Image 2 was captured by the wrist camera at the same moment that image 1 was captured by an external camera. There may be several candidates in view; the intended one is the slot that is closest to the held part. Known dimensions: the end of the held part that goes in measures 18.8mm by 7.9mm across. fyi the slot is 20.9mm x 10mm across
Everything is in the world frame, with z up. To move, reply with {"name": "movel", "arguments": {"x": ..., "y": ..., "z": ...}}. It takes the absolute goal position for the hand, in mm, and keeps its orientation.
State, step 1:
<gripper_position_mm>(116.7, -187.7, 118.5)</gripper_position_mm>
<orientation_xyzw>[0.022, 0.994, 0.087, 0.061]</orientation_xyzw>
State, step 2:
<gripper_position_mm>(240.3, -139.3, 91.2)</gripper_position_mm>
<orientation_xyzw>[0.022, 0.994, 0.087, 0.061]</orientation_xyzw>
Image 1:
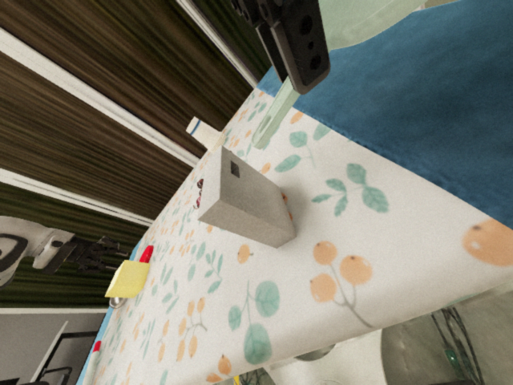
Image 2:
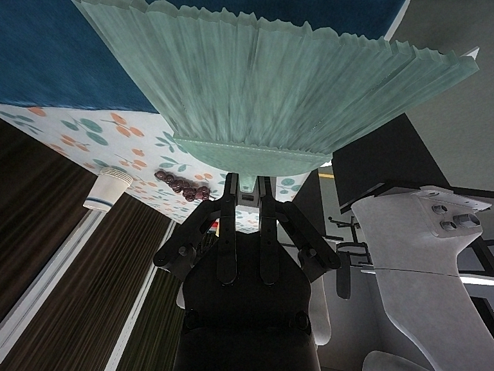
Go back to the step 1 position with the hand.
{"name": "movel", "arguments": {"x": 116.7, "y": -187.7, "z": 118.5}}
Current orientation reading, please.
[0.022, 0.994, 0.087, 0.061]
